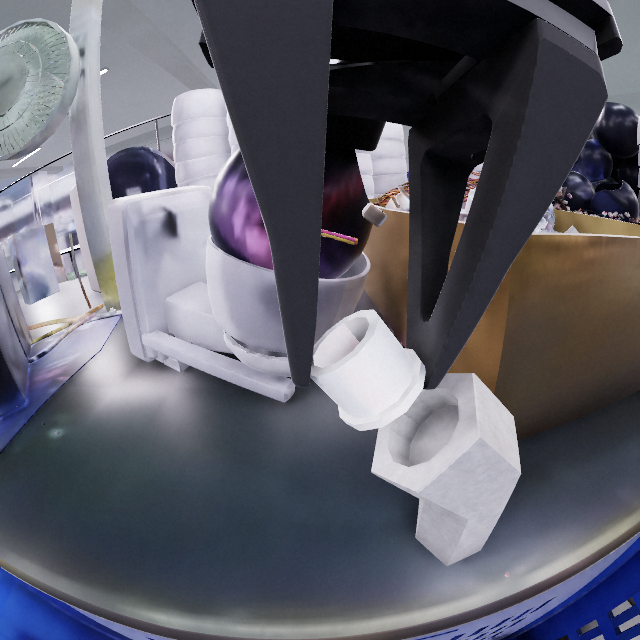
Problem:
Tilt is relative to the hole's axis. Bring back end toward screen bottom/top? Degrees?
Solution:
Toward screen bottom, 9°
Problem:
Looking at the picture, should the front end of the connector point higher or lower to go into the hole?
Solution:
higher
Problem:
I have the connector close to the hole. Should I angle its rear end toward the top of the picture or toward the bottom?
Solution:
Bottom
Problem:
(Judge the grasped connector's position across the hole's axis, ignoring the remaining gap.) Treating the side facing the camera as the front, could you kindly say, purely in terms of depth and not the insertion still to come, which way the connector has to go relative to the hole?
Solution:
Toward the back
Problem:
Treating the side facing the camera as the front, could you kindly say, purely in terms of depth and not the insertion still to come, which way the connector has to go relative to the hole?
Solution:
Toward the back
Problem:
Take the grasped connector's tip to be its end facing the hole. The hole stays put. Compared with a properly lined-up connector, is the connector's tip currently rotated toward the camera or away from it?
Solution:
The tip is rotated 4° away from the camera.
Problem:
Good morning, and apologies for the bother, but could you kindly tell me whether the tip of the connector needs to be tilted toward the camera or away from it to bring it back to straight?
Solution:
Toward
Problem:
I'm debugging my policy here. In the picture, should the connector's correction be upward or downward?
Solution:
Downward
